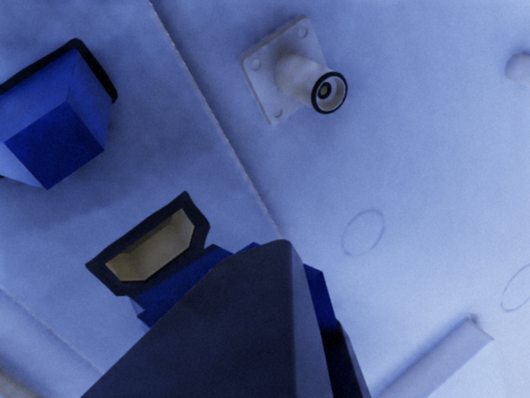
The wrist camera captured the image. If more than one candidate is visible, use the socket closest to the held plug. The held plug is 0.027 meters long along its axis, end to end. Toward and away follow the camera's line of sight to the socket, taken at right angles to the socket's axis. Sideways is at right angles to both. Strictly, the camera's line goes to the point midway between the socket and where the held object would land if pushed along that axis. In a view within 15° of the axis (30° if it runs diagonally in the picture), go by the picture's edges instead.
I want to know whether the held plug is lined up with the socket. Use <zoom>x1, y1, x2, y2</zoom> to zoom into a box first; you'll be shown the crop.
<zoom>0, 108, 290, 398</zoom>
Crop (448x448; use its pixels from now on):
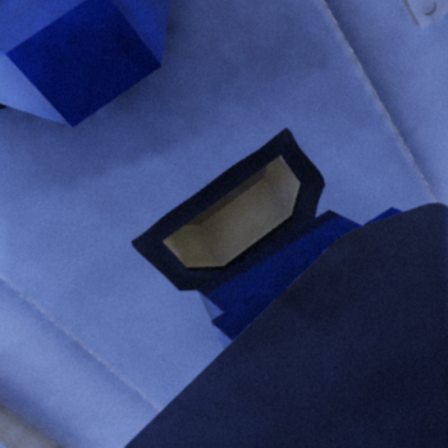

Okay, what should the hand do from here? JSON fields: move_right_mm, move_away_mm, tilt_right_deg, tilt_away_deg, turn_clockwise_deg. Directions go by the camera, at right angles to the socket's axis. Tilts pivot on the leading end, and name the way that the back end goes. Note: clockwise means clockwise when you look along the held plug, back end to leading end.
{"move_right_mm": -0.3, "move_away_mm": 6.3, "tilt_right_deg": -12, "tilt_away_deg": 11, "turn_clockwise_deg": 0}

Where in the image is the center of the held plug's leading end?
(278, 277)

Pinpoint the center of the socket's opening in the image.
(238, 221)

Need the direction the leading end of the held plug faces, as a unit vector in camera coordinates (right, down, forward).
[-0.58, -0.18, 0.79]

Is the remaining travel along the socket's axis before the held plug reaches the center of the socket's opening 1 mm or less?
No

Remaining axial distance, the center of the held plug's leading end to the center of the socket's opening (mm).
20.4 mm

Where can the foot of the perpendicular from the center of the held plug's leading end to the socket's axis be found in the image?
(299, 313)

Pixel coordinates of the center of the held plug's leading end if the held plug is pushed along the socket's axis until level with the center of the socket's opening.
(219, 187)
